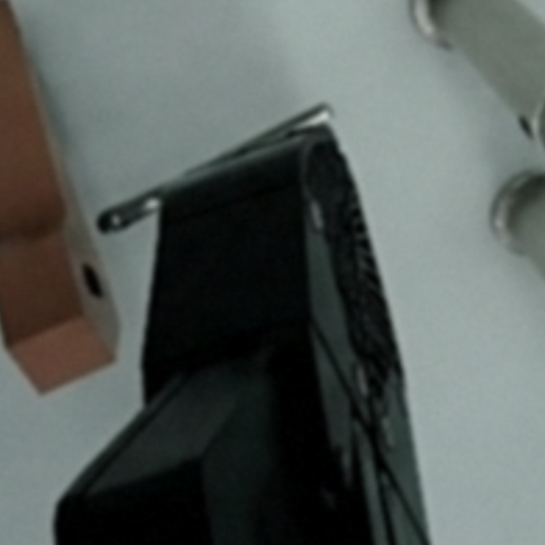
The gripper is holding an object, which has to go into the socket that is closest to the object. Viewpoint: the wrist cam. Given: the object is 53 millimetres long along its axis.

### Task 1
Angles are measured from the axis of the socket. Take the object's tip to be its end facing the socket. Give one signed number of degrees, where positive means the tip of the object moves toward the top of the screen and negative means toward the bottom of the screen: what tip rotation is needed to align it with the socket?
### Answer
3
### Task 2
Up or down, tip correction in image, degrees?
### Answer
Up 3°
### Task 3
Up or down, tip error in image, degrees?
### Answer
Down 3°
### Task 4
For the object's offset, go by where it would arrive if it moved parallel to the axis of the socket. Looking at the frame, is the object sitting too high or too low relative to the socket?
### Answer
Too high
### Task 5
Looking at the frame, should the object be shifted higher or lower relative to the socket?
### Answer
Lower
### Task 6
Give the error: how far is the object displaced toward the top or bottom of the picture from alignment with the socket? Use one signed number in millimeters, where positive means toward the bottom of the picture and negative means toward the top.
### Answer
-9.0 mm
